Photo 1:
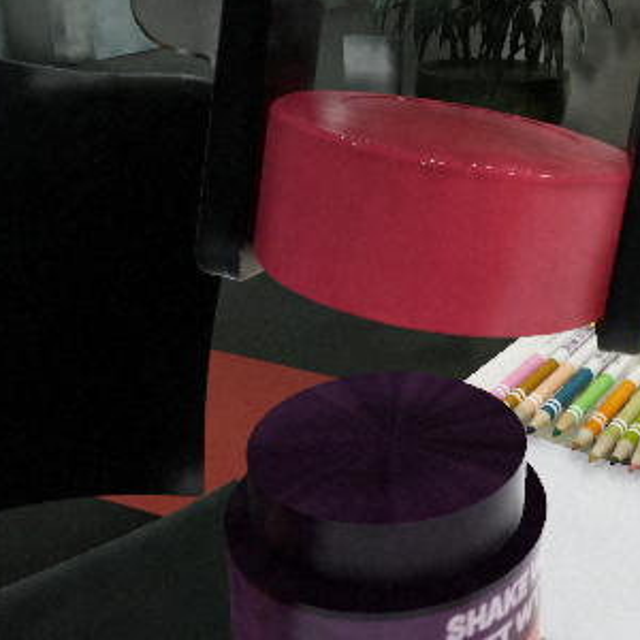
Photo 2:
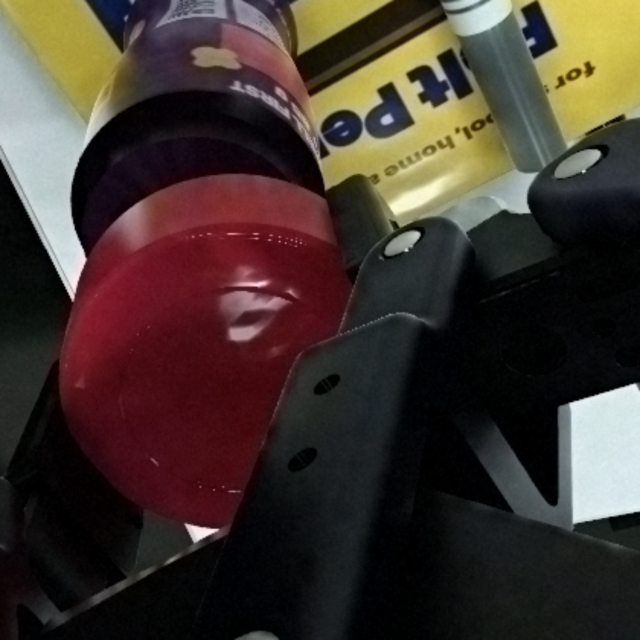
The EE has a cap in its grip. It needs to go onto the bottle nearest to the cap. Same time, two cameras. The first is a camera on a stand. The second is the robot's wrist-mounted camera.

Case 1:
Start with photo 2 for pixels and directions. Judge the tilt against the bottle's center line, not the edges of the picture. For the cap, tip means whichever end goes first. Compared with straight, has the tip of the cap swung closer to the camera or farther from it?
farther
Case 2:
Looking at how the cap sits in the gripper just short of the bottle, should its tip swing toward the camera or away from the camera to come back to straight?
Its tip should swing 9° toward the camera.
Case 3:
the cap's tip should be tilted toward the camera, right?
yes
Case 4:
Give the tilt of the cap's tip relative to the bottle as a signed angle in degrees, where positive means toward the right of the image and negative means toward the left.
-2°
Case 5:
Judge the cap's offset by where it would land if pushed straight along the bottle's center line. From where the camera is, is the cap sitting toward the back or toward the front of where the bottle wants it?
front
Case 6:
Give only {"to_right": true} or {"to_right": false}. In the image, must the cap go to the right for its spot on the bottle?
{"to_right": false}
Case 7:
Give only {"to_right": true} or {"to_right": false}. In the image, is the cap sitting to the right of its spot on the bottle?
{"to_right": true}
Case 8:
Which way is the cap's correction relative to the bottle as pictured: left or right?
Left
